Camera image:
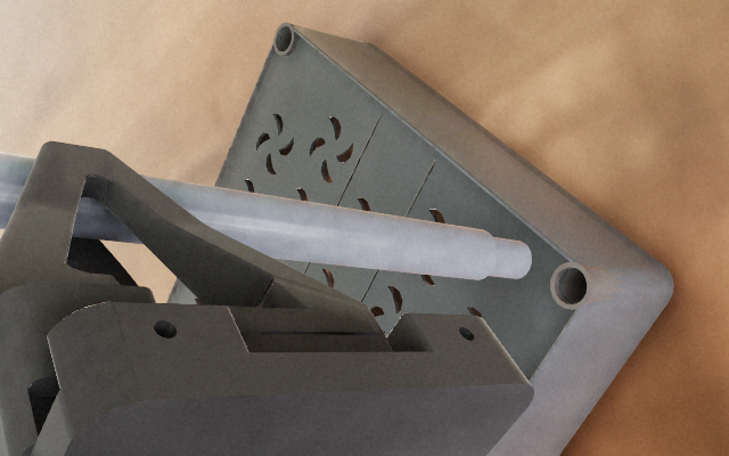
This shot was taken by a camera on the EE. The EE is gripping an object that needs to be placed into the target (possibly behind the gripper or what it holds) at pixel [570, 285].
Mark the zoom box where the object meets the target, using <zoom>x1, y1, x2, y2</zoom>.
<zoom>390, 160, 590, 360</zoom>
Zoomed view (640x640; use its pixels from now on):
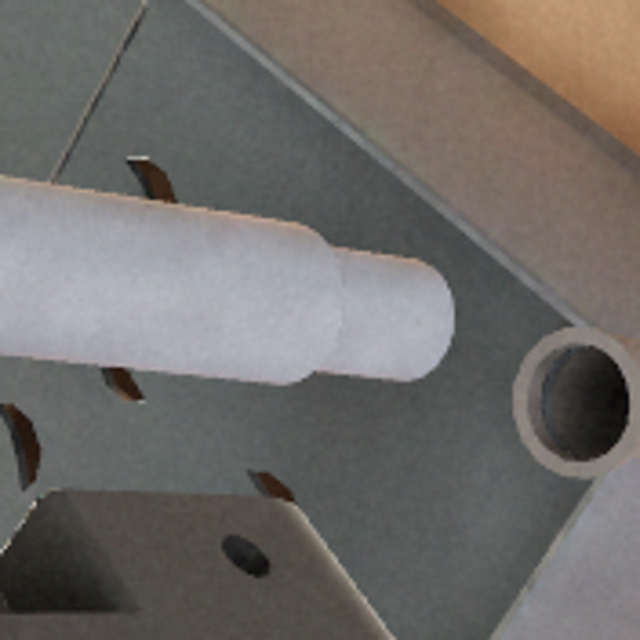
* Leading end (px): (406, 320)
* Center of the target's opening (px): (577, 402)
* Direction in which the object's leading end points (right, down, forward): [0.79, 0.11, 0.61]

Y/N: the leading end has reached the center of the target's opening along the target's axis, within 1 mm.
No
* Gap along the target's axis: 29 mm
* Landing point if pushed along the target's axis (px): (563, 324)
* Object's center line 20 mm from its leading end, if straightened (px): (285, 316)

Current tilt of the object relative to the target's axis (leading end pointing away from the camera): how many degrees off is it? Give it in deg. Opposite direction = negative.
-6

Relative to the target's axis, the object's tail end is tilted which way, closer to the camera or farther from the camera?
Farther

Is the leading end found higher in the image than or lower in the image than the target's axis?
Higher

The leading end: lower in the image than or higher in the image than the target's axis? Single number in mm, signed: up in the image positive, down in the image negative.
9

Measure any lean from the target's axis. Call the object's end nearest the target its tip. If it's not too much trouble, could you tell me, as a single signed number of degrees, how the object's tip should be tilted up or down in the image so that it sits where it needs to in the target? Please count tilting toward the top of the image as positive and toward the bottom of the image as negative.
+4°

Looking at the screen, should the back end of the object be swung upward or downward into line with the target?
downward

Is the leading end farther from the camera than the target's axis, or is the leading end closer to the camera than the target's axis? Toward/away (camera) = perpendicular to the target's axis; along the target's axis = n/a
Farther

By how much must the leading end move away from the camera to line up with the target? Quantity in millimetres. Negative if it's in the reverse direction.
-2
